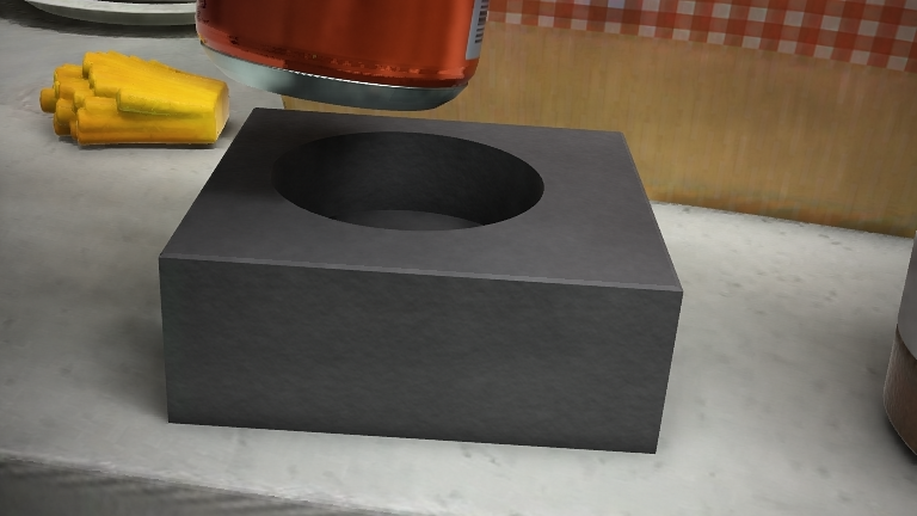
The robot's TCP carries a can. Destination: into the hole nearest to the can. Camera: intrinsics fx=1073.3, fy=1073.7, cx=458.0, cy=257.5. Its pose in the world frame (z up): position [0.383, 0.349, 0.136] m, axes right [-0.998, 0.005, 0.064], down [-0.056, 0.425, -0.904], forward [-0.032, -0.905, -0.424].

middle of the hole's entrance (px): [408, 175]
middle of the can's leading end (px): [333, 86]
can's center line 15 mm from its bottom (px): [341, 22]
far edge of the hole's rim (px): [405, 131]
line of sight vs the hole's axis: 69°
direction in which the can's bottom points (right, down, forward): [-0.17, 0.94, 0.29]
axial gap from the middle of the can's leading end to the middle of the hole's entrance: 22.5 mm
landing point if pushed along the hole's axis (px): [332, 175]
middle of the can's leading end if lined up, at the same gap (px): [412, 87]

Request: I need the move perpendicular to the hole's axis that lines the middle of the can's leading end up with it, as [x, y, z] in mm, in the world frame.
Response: [-18.6, -3.2, 0.0]

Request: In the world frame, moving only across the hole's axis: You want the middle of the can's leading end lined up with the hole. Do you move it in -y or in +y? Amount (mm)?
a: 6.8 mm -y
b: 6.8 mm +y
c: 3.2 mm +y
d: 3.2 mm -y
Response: d

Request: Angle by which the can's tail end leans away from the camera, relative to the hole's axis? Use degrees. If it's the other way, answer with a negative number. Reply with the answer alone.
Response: 8

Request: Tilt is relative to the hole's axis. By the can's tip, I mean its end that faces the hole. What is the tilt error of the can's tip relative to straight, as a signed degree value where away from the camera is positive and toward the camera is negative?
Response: -8°

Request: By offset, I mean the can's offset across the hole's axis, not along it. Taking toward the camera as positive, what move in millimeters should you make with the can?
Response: -2.1 mm

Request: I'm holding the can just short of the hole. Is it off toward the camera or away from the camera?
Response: It's off toward the camera.

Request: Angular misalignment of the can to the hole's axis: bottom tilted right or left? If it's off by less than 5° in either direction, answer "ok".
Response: left

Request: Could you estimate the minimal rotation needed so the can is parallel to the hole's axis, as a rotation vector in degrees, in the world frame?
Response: [-8, 6, 0]

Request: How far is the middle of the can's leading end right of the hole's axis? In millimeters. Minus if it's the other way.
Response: -18.7

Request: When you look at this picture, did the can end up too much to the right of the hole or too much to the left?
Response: left
